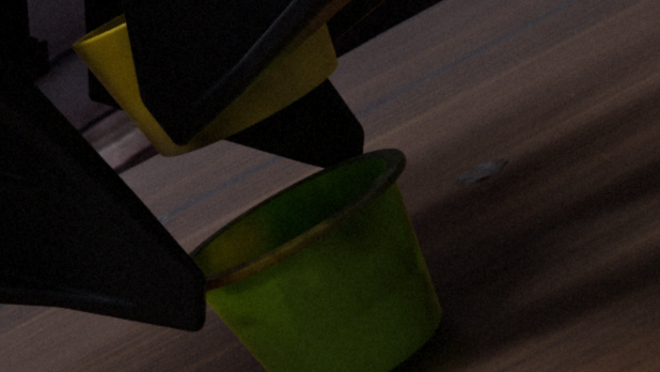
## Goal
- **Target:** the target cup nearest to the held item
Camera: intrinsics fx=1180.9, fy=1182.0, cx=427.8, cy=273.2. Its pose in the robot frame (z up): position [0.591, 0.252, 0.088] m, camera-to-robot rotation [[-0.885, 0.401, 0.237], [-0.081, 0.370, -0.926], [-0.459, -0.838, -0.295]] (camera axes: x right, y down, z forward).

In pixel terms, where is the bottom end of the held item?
(249, 108)
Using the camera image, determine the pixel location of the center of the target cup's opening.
(285, 214)
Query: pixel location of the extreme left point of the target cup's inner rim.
(187, 269)
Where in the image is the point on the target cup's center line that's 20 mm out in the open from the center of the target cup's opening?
(238, 132)
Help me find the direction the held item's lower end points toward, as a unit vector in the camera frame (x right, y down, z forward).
[0.43, 0.84, 0.34]
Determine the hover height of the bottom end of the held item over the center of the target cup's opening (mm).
22
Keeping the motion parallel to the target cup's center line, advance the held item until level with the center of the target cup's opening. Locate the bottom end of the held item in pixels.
(301, 197)
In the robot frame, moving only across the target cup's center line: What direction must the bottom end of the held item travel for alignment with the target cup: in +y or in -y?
+y
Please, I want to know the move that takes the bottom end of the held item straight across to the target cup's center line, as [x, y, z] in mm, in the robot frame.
[2.0, 8.6, 0.0]
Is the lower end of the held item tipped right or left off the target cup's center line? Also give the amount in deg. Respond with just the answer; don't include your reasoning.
1 degree left
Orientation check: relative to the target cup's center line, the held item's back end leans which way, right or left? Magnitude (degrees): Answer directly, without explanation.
1 degree right
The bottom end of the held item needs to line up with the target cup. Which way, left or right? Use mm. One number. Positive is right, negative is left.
-5
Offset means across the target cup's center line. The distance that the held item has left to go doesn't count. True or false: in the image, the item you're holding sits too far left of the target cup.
False
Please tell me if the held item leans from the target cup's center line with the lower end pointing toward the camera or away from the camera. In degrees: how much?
3 degrees away
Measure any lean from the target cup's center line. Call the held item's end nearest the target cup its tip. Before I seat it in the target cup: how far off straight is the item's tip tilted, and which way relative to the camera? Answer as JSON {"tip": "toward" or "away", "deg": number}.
{"tip": "away", "deg": 3}
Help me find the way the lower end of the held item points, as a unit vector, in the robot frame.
[0.04, -0.04, -1.00]
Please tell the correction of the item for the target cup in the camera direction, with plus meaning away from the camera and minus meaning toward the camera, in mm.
-8 mm
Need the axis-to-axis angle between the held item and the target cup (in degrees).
3
